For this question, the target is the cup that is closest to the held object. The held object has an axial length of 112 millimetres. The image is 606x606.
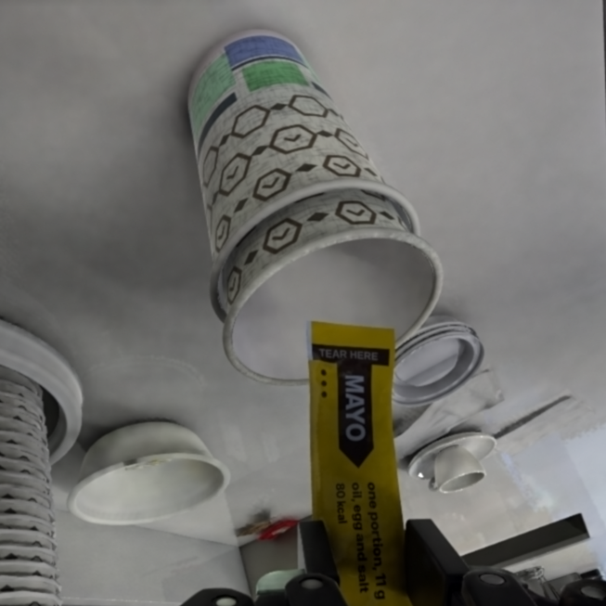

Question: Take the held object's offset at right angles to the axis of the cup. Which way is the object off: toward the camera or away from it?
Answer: Toward the camera, 32.7 mm.

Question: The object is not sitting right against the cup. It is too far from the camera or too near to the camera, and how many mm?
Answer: Too near to the camera, by 32.7 mm.

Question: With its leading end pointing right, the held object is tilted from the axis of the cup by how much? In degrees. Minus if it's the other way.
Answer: 15

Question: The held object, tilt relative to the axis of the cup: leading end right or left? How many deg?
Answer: Right, 15 degrees

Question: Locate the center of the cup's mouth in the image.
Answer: [332, 321]

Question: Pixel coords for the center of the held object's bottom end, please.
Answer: [350, 324]

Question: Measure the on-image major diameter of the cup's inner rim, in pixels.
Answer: 217 px

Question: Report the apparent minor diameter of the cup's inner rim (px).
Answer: 121 px

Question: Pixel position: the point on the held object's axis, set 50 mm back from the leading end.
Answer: [358, 465]

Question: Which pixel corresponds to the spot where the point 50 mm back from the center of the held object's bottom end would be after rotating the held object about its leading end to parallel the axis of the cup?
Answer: [402, 456]

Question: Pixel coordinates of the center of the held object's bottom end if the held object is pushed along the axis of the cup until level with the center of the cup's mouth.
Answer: [327, 265]
